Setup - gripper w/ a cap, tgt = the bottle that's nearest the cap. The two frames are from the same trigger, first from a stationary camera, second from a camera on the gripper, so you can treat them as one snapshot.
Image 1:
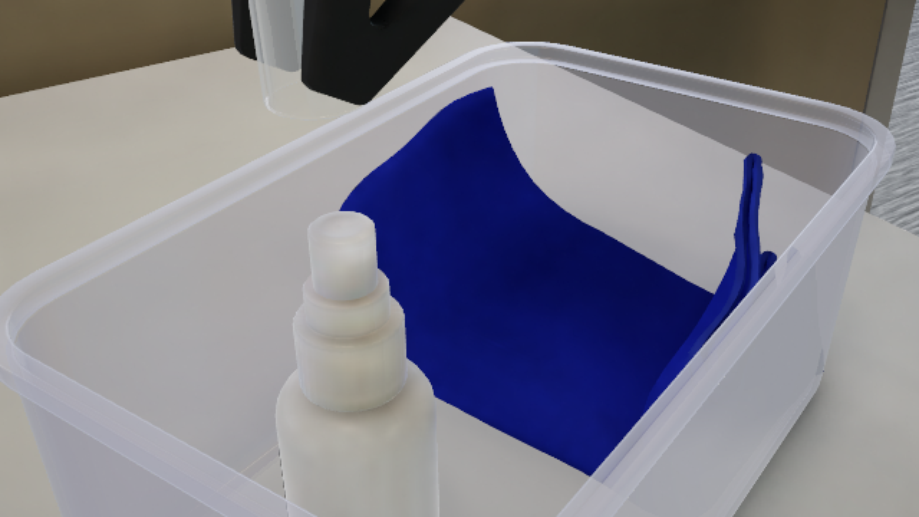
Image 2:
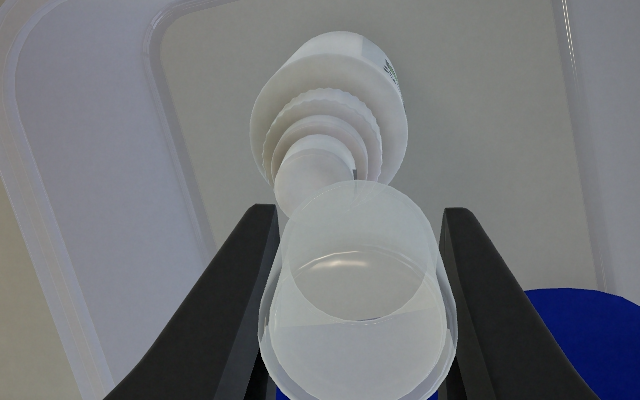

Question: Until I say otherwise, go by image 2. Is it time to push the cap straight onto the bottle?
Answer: Not yet. Shift the cap 8.0 mm to the left. Then guide it straight on.
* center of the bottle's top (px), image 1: (341, 225)
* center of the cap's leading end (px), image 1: (319, 98)
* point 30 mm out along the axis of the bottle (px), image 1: (329, 84)
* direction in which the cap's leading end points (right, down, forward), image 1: [0.04, 0.85, 0.53]
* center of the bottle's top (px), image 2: (313, 190)
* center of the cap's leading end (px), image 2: (358, 254)
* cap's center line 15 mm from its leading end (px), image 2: (357, 295)
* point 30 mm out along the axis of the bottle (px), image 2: (298, 251)
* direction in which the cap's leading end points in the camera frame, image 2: [0.05, -0.25, 0.97]
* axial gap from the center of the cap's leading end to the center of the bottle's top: 24.2 mm
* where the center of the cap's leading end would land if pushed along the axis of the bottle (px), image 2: (359, 204)
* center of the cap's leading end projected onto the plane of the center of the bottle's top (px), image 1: (329, 207)
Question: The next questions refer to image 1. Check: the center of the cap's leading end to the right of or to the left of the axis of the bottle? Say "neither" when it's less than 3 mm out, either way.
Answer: neither
